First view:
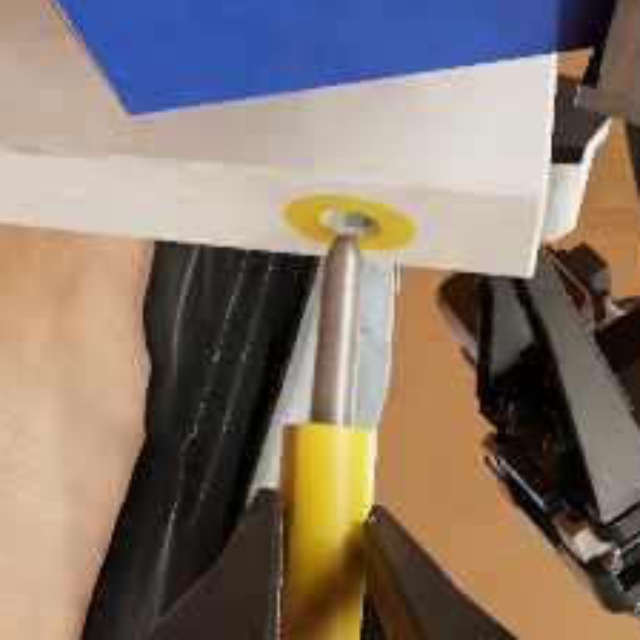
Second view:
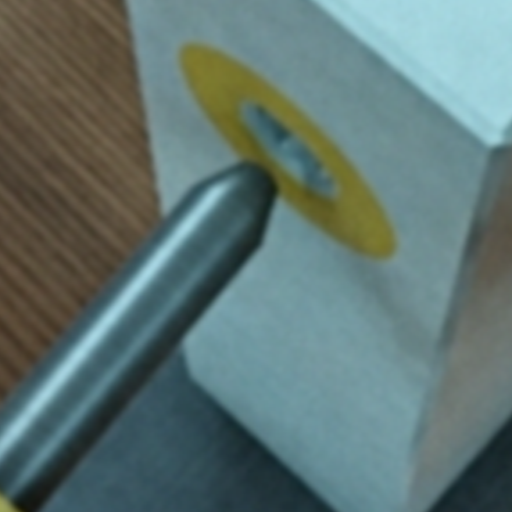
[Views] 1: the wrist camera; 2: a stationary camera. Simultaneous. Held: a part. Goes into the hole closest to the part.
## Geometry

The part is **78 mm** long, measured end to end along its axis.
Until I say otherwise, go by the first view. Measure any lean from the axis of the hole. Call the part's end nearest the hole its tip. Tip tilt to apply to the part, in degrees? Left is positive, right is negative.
-4°
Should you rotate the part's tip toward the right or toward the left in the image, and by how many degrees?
Toward the right, 4°
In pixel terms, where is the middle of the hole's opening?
[349, 223]
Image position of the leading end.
[346, 237]
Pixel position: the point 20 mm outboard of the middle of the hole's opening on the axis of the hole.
[333, 322]
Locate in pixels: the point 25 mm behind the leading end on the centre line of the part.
[335, 366]
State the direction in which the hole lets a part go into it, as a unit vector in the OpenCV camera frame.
[0.17, -0.91, 0.39]
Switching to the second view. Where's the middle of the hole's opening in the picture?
[285, 151]
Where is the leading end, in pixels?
[262, 174]
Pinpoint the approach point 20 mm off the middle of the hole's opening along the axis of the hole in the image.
[127, 317]
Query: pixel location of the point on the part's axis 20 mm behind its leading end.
[114, 347]
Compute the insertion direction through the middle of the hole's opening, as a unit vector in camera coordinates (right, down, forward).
[0.67, -0.68, 0.29]
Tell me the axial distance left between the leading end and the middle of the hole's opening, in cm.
0.29
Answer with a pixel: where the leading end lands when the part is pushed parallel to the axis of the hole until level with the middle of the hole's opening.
[284, 151]
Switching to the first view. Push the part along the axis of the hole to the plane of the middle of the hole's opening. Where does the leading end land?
[348, 223]
